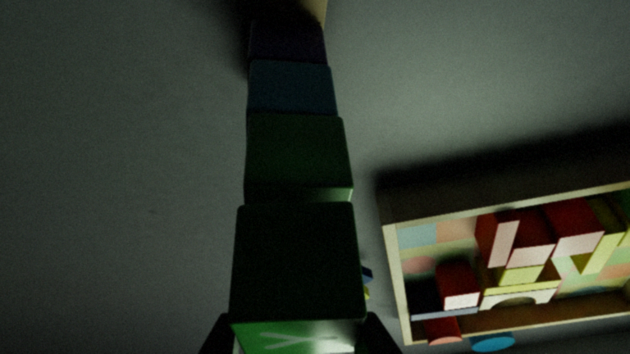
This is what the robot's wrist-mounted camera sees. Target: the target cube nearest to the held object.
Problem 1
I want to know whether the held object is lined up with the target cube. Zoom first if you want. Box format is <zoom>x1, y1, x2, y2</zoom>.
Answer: <zoom>180, 84, 450, 354</zoom>
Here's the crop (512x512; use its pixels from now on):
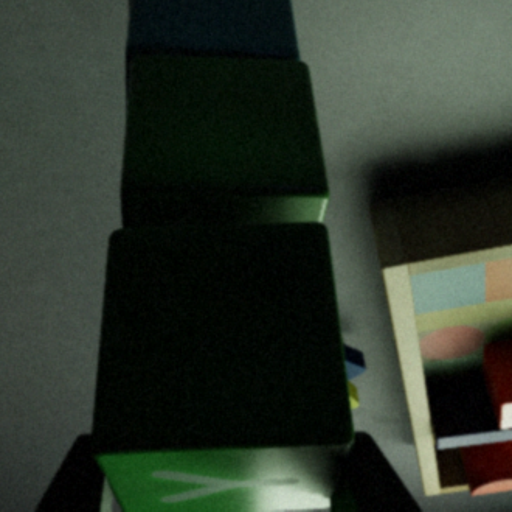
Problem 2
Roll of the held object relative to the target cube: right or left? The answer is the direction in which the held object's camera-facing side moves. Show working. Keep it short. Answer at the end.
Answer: Across its leading end, its midline runs from (122, 281) to (320, 273)
Matched to the target cube, that would run from (121, 276) to (319, 278)
So it's rolled about 5° left
Final answer: Left
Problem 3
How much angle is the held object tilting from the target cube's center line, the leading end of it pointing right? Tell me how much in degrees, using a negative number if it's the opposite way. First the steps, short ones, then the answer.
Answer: Leading end at (221, 277)
20 mm back along its center line: (224, 411)
If it were straight, that would be at (226, 406)
The difference has a component of 1.3 px left
At about 7.69 px/mm, that's 1.3 / 7.69 = 0.2 mm
Its rear end leans asin(0.2 / 20) = 1° that way, so its leading end points right
Final answer: 1
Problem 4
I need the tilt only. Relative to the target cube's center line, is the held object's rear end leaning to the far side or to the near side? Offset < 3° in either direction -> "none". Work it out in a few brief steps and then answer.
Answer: If it were straight, the held object would be seen about 56° from end-on
It's seen about 60° from end-on
Its rear end leans 60 - 56 = 4° to the far side, so its leading end points to the near side
Final answer: Far side
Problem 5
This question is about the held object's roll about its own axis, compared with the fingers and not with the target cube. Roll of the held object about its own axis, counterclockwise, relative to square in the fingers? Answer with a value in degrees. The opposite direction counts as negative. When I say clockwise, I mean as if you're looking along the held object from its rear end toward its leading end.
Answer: 5
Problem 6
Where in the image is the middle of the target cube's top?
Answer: (221, 254)
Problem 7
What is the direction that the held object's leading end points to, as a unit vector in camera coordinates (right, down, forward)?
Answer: [-0.05, -0.79, 0.61]
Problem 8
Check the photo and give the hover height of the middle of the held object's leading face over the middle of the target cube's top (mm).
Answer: 3.9
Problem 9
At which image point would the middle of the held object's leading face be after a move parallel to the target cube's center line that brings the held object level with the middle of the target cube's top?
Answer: (221, 256)
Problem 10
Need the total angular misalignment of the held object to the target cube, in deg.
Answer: 4
